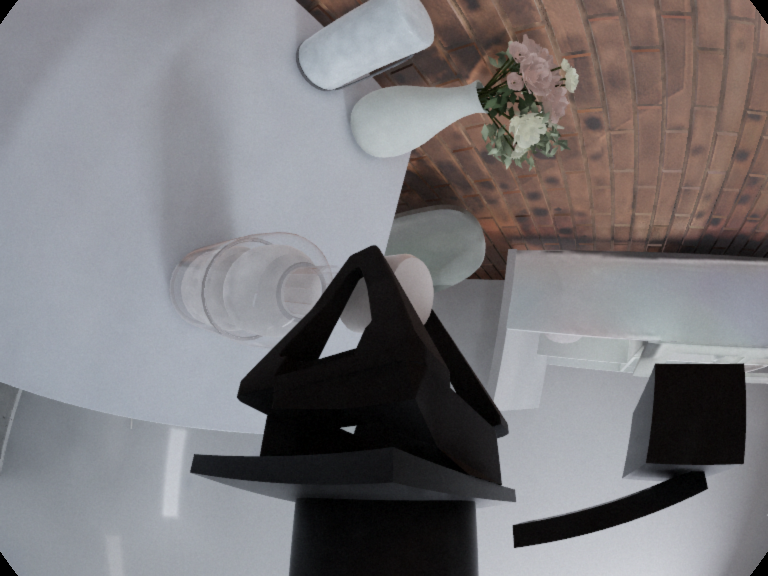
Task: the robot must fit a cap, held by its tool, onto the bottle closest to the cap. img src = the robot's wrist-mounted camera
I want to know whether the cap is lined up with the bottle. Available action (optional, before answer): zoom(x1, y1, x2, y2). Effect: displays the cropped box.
zoom(290, 170, 480, 360)
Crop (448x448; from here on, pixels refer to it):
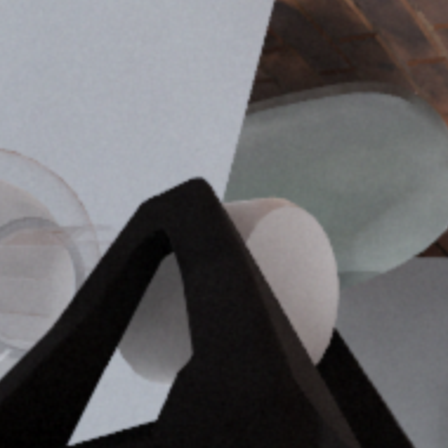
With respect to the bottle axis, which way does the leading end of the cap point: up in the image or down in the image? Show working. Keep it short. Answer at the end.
Leading end at [175, 297]
20 mm back along its center line: [252, 296]
If it were straight, that would be at [253, 302]
The difference has a component of 6.4 px up in the image
At about 5.25 px/mm, that's 6.4 / 5.25 = 1.2 mm
Its back end leans asin(1.2 / 20) = 3° that way, so its leading end points down in the image
Answer: down
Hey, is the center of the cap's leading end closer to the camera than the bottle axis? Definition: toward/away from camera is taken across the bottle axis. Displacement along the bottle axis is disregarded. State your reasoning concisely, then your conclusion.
Leading end at [175, 297], bottle at [99, 292]
Gap along the axis ≈ 27.4 mm
Pushed straight on, it lands at [87, 291]
Its miss has a component of 11.8 px closer to the camera
Scale that way ≈ 3.16 px/mm
Offset = 11.8 / 3.16 = 3.7 mm
Answer: yes
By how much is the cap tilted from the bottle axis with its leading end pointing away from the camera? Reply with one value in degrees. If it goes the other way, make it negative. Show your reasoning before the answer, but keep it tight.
If it were straight, the cap would be seen about 48° from end-on
It's seen about 47° from end-on
Its back end leans 48 - 47 = 1° closer to the camera, so its leading end points farther from the camera
Answer: 1
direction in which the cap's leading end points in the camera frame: [-0.77, 0.03, 0.64]
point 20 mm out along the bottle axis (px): [161, 296]
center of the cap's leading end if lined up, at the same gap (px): [187, 298]
